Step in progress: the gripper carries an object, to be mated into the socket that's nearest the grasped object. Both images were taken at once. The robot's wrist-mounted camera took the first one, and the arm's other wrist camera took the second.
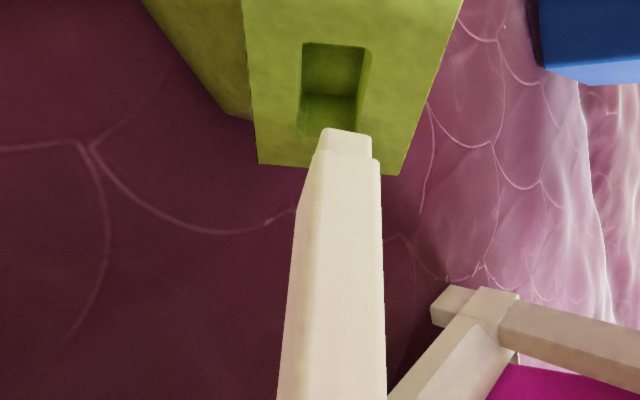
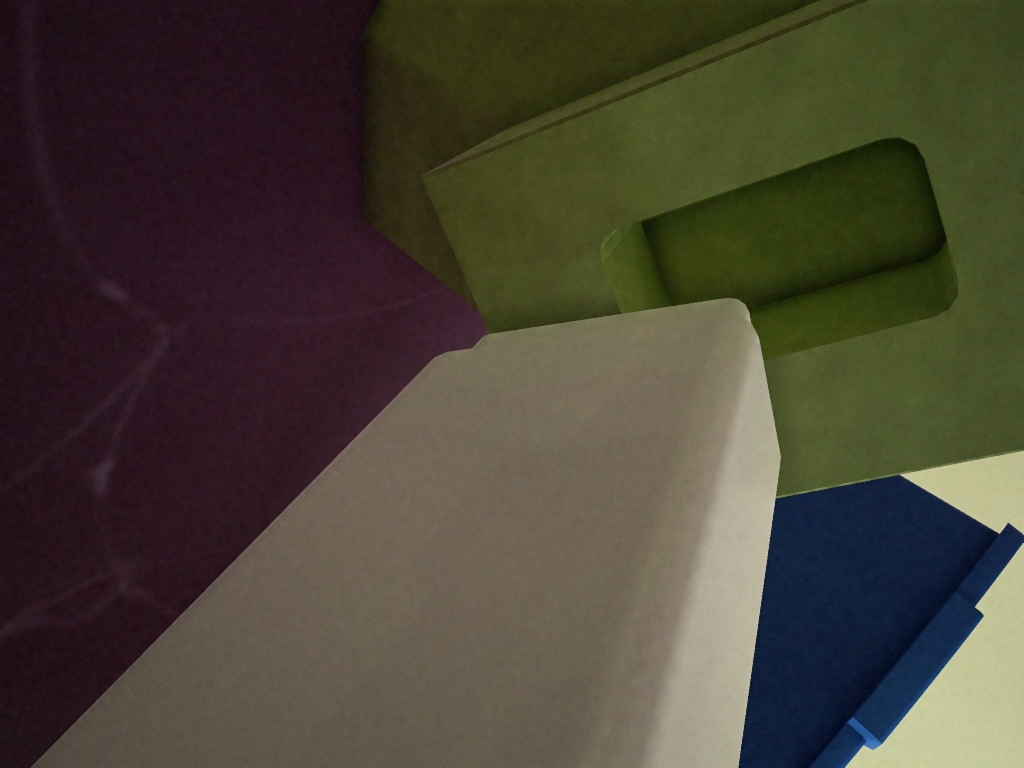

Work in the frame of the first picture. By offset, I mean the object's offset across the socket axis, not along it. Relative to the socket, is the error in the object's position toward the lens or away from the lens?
Away from the lens

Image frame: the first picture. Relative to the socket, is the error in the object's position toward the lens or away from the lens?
Away from the lens

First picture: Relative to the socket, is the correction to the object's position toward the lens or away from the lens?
Toward the lens

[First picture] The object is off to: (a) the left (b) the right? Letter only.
b

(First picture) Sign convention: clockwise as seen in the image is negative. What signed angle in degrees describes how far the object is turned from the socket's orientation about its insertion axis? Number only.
-8

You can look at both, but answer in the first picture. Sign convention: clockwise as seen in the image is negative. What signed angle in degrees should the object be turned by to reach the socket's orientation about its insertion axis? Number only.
8
